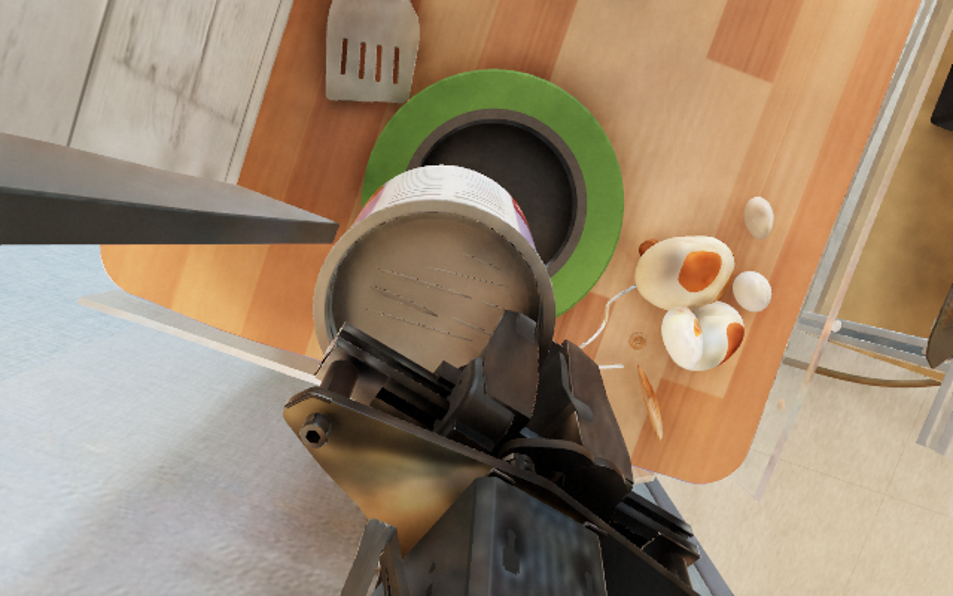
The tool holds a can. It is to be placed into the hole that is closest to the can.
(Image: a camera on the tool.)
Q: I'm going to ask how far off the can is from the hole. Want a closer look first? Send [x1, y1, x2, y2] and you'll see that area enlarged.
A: [120, 50, 560, 490]
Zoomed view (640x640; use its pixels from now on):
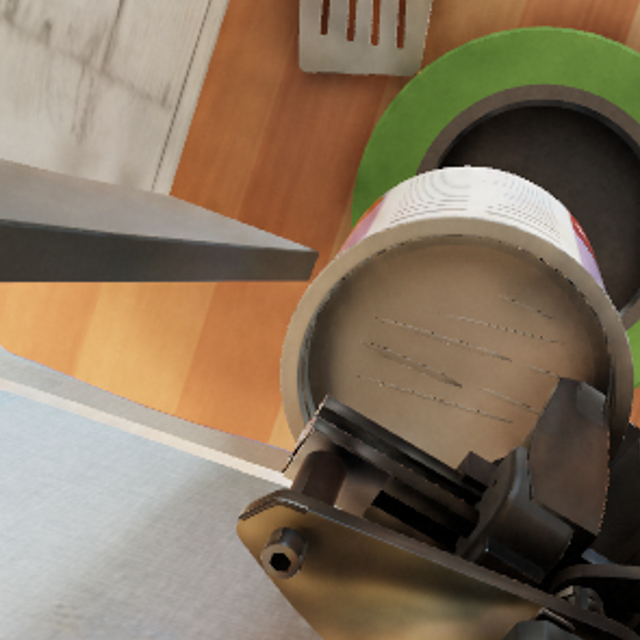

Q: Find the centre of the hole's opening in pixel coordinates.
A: (544, 223)

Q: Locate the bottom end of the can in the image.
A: (469, 299)

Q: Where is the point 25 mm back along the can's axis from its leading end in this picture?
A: (464, 336)

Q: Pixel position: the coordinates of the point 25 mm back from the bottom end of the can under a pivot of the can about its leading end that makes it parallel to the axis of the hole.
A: (467, 304)

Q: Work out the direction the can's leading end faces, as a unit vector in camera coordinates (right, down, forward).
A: [-0.01, -0.37, 0.93]

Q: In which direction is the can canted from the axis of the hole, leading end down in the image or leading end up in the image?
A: Up

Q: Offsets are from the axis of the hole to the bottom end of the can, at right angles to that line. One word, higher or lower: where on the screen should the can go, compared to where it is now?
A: higher

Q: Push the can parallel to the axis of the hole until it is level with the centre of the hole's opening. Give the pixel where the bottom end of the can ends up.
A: (470, 294)

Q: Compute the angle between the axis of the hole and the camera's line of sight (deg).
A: 4.3

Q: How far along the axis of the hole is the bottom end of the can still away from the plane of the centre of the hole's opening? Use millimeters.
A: Hard to tell from nearly end-on: roughly 29 to 56 mm. A look from the side would settle it.

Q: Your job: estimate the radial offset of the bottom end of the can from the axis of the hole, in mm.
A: 27.5

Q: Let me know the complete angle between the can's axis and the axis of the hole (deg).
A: 15.8
